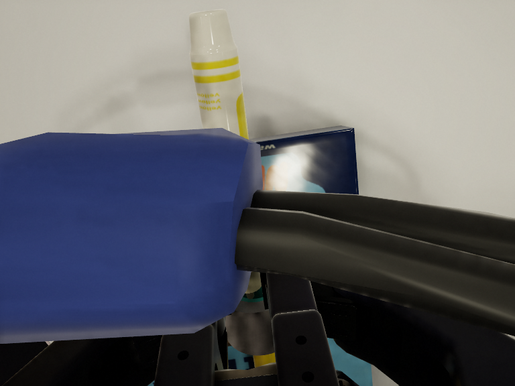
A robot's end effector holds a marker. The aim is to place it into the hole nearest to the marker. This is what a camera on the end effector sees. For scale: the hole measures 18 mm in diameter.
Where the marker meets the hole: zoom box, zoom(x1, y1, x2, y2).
zoom(200, 260, 310, 370)
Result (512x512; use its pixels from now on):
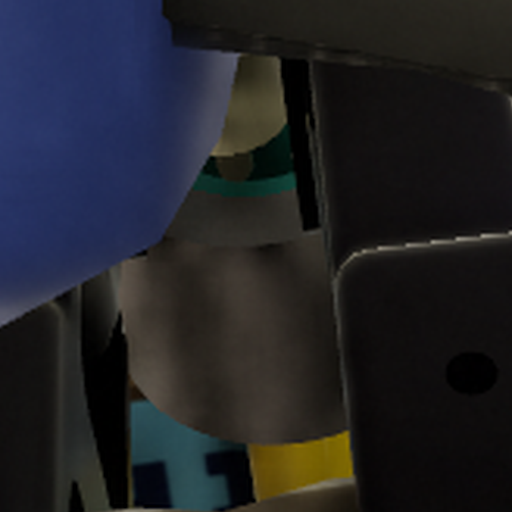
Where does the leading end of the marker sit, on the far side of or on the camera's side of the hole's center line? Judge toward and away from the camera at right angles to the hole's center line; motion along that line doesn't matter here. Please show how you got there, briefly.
Leading end at (237, 178), hole at (257, 113)
Gap along the axis ≈ 0.1 mm
Pushed straight in, it lands at (237, 179)
Its miss has a component of 61.1 px towards the camera
Scale that way ≈ 7.33 px/mm
Offset = 61.1 / 7.33 = 8.3 mm
Answer: camera's side
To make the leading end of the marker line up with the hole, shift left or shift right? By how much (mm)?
right, 2.8 mm
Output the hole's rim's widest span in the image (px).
188 px
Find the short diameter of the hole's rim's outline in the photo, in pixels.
126 px
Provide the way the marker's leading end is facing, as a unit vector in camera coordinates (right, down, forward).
[0.11, 0.88, 0.45]
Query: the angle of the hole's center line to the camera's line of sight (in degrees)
49°
